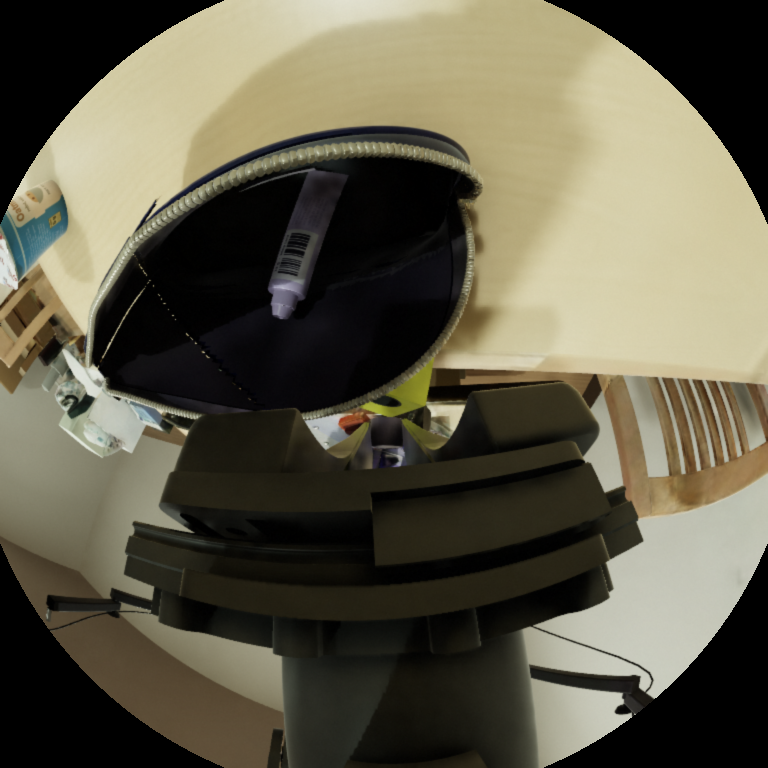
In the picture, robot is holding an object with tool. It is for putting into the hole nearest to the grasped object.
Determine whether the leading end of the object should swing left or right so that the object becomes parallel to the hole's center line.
Right
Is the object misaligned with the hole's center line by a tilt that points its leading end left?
Yes
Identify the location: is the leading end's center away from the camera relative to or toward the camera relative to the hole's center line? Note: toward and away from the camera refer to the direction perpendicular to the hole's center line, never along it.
Toward
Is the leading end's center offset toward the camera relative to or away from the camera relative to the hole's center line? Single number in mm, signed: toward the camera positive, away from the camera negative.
+4.4
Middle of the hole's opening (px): [382, 400]
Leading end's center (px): [387, 420]
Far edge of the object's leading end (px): [386, 423]
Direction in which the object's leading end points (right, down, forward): [0.02, -0.94, 0.33]
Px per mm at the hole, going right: 1.7
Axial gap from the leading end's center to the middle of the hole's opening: 11.7 mm
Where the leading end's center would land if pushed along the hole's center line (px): [391, 400]
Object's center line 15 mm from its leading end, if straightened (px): [380, 446]
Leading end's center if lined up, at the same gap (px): [378, 419]
